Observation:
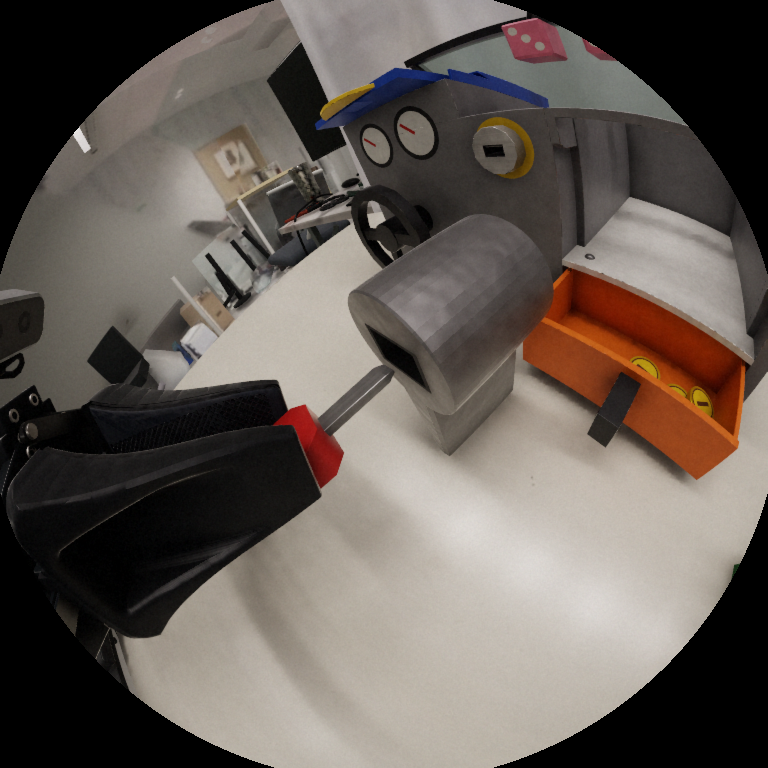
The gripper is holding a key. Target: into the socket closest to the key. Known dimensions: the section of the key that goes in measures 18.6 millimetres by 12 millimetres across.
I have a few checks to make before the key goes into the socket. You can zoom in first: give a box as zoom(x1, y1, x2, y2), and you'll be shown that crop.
zoom(250, 270, 460, 480)
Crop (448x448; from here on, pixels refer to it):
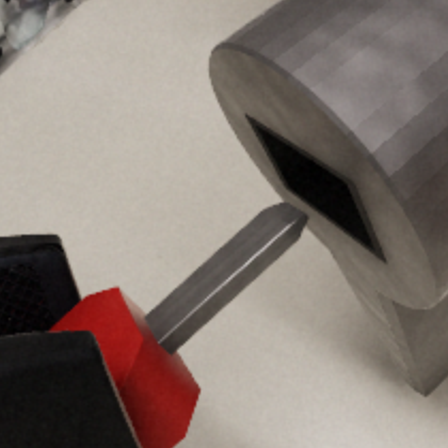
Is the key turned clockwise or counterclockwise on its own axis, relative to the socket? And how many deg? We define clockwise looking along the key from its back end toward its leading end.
Counterclockwise, 14°
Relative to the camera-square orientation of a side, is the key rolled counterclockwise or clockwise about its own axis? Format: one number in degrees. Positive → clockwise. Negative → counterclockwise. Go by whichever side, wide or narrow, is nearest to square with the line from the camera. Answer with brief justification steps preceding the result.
Across its leading end, its midline runs from (293, 203) to (300, 214)
Square to the camera, that would run from (292, 203) to (302, 214)
So it's rolled about 31° clockwise
=> 31
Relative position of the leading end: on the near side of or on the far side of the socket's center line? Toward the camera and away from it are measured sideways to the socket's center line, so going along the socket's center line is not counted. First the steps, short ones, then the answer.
Leading end at (297, 209), socket at (313, 185)
Gap along the axis ≈ 3.4 mm
Pushed straight in, it lands at (315, 193)
Its miss has a component of 4.3 px to the far side
Scale that way ≈ 1.83 px/mm
Offset = 4.3 / 1.83 = 2.3 mm
=> Far side
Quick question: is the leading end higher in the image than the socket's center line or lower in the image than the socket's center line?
Lower
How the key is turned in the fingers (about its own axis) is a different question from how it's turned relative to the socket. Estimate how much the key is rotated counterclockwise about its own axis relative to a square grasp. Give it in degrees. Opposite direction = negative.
0
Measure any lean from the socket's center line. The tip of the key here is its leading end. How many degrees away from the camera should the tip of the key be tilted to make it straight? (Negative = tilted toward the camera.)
2°
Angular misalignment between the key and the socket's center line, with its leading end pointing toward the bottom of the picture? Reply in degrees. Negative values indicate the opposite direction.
-1
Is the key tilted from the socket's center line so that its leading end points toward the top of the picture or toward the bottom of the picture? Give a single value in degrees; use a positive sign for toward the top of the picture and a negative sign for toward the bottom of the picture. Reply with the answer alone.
1
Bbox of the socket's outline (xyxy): [254, 123, 376, 252]
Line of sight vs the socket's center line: 75°
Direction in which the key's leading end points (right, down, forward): [0.73, -0.67, 0.13]
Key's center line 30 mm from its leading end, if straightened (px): (131, 351)
